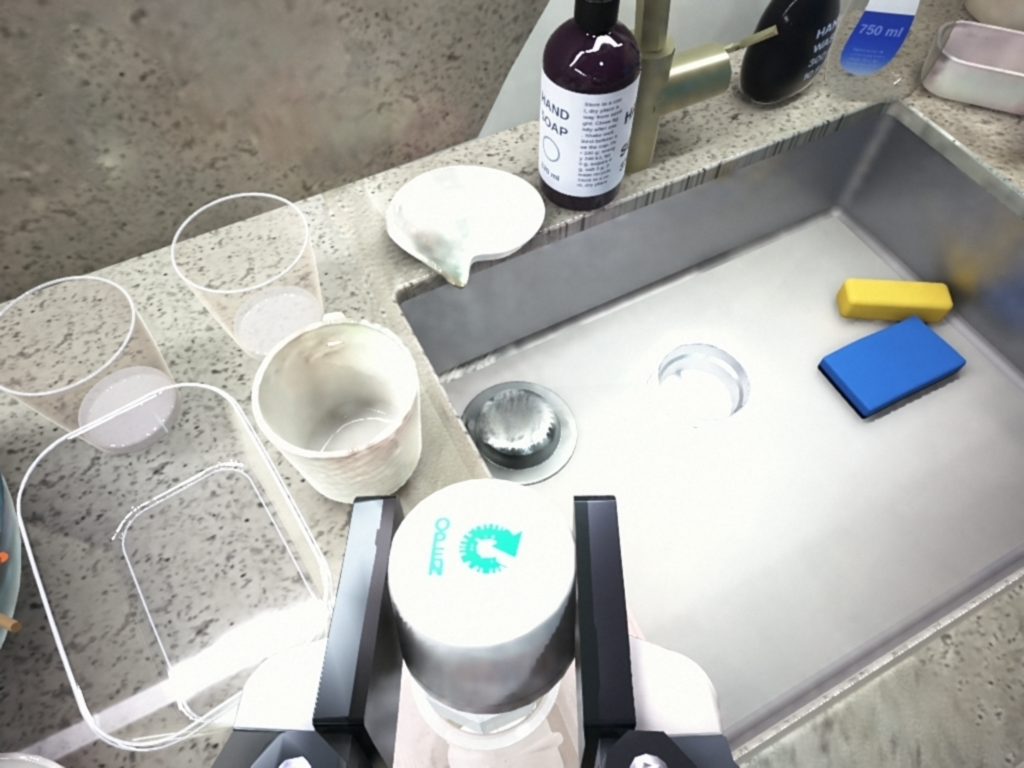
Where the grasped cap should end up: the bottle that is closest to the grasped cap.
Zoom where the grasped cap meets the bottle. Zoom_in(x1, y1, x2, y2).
zoom_in(380, 460, 660, 740)
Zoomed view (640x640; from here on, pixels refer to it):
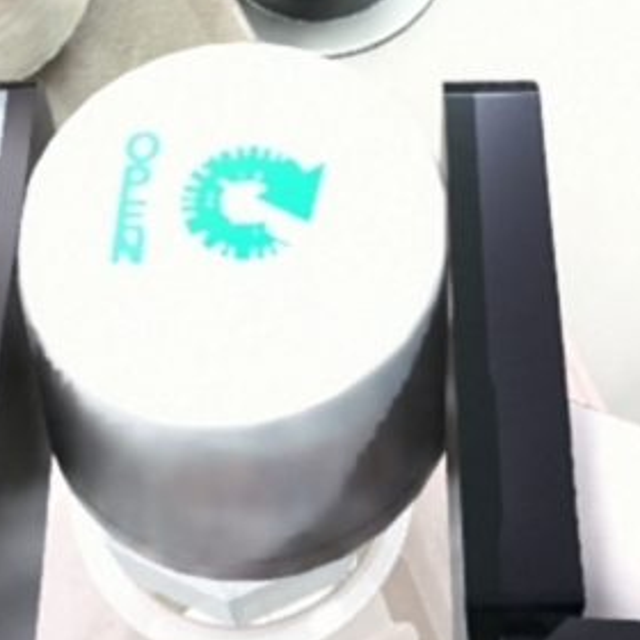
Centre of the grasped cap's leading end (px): (252, 368)
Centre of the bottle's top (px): (232, 418)
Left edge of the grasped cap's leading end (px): (44, 371)
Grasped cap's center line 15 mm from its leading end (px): (240, 274)
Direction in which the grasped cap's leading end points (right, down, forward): [0.03, 0.69, 0.72]
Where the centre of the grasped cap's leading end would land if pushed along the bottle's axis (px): (255, 392)
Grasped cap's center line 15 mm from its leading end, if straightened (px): (245, 316)
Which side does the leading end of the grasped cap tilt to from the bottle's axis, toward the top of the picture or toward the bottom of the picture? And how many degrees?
Down, 12 deg
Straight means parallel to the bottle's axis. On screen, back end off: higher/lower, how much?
Higher, 12°
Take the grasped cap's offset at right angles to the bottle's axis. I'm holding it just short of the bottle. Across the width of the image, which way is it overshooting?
To the right.
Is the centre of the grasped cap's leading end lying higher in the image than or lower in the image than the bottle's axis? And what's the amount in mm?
Higher, 2.1 mm
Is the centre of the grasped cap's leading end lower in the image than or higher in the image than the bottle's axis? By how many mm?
Higher, 2.1 mm
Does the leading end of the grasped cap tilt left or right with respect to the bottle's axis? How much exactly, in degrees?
Right, 1 deg
